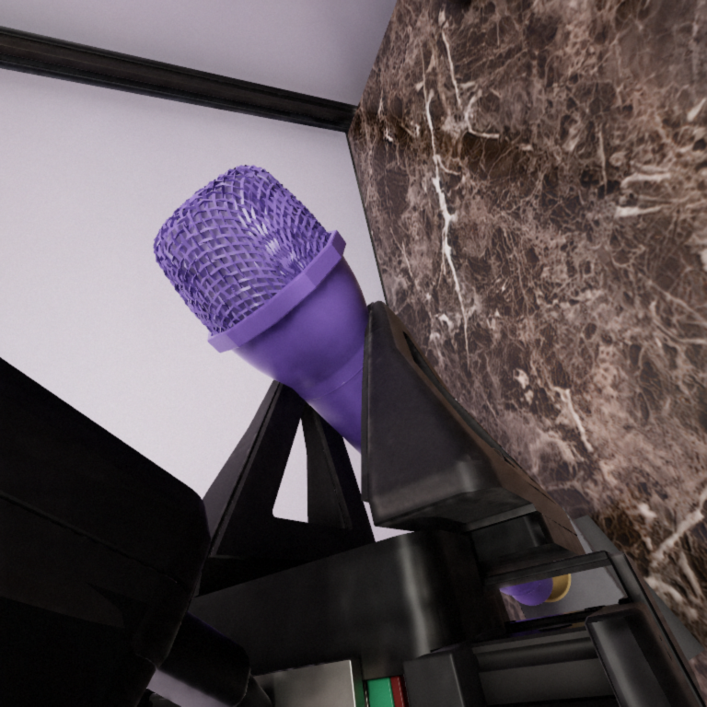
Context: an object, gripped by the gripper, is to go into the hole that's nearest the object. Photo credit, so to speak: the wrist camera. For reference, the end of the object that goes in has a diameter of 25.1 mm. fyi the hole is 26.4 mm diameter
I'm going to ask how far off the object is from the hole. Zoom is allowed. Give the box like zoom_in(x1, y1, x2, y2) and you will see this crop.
zoom_in(490, 530, 640, 680)
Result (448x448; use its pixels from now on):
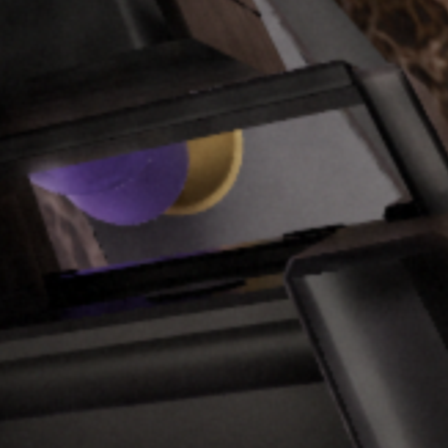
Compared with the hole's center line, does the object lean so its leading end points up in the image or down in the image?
Down
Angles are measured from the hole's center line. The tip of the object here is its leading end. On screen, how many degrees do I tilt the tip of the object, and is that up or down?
10°, up
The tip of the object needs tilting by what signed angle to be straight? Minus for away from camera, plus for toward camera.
-9°
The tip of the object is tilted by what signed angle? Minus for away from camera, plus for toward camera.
+9°
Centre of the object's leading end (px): (117, 149)
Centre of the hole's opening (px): (156, 124)
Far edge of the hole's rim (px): (89, 84)
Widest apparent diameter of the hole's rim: 171 px
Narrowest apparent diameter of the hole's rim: 137 px
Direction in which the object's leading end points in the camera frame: [0.58, 0.70, 0.41]
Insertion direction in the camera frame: [0.60, 0.54, 0.59]
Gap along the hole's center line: 16.0 mm
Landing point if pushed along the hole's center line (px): (144, 164)
